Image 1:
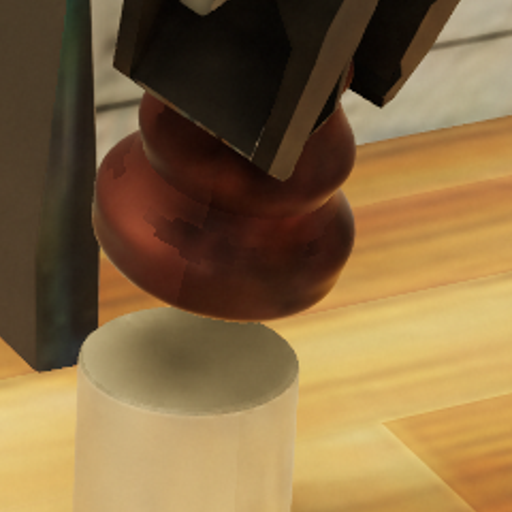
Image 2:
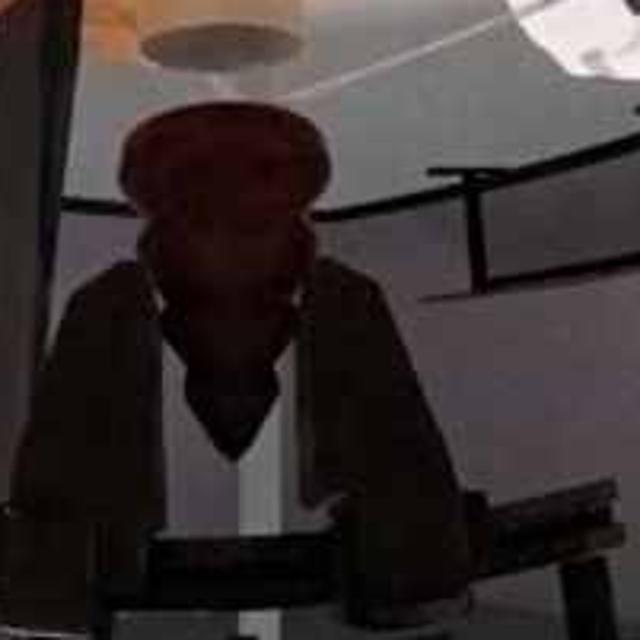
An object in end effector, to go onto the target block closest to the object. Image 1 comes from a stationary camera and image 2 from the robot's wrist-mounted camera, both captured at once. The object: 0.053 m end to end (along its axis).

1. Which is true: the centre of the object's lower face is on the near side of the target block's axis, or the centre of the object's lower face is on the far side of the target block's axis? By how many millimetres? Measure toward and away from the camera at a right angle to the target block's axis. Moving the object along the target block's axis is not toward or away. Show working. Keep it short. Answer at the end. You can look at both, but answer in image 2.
Image 2: leading end at (223, 134), target block at (221, 52)
Image 1: leading end at (210, 258), target block at (189, 356)
Let g be the gap along the axis, d the offset away from image 2's camera, and s the offset to the right in image 2
s ≈ -0.1 mm
In image 2 it looks 13.6 mm out along the axis: 0.96 g + 0.29 d = 13.6
In image 1 it looks 2.1 mm across the axis (right is positive): -0.88 d - 0.47 s = 2.1
Solving: g = 14.9 mm, d = -2.3 mm
Answer: 2.3 mm to the near side
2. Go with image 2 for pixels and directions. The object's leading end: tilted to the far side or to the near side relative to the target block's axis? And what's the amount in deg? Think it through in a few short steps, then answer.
If it were straight, the object would be seen about 79° from end-on
It's seen about 66° from end-on
Its back end leans 79 - 66 = 13° to the near side, so its leading end points to the far side
Answer: 13° to the far side
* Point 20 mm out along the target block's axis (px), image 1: (196, 218)
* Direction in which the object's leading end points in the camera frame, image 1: [-0.23, 0.79, 0.57]
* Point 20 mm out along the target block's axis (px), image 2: (224, 167)
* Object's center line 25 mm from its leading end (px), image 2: (228, 282)
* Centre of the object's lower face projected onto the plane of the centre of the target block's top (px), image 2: (221, 48)
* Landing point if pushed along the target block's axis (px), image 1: (205, 361)
